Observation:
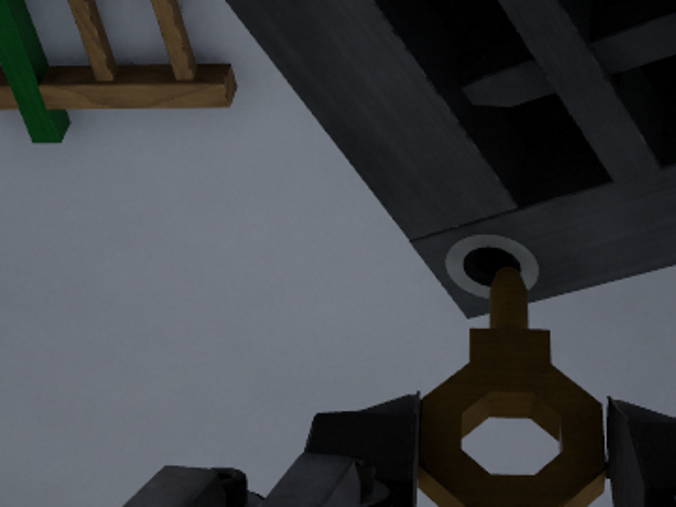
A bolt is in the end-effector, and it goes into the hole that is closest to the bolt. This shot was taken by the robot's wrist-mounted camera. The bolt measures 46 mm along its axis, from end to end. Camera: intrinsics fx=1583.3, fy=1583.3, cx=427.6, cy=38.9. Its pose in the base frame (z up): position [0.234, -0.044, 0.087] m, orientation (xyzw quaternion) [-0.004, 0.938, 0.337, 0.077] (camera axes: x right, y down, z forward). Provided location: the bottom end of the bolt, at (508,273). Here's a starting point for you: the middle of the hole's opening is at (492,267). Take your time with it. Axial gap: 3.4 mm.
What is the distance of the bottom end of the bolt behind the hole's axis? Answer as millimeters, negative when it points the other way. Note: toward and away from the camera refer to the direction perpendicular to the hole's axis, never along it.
-2.9
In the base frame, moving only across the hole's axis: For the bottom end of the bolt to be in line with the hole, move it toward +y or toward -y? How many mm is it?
2.6 mm +y
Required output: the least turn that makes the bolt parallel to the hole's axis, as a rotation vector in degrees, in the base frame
[0, 7, 0]
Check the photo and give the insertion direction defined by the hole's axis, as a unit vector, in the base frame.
[0.00, 0.00, -1.00]
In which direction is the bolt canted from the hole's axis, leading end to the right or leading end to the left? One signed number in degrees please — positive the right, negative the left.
-7
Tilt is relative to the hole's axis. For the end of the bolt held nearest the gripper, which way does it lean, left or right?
right
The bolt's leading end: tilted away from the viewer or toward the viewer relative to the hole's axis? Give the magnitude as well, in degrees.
1° away
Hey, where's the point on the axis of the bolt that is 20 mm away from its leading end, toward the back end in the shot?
(509,374)
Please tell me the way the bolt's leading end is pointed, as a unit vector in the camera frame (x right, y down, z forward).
[0.03, -0.63, 0.77]
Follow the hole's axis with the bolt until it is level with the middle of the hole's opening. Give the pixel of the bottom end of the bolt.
(510,257)
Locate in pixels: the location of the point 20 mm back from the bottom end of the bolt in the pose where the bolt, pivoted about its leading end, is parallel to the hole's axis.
(493,374)
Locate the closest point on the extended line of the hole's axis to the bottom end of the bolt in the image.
(489,283)
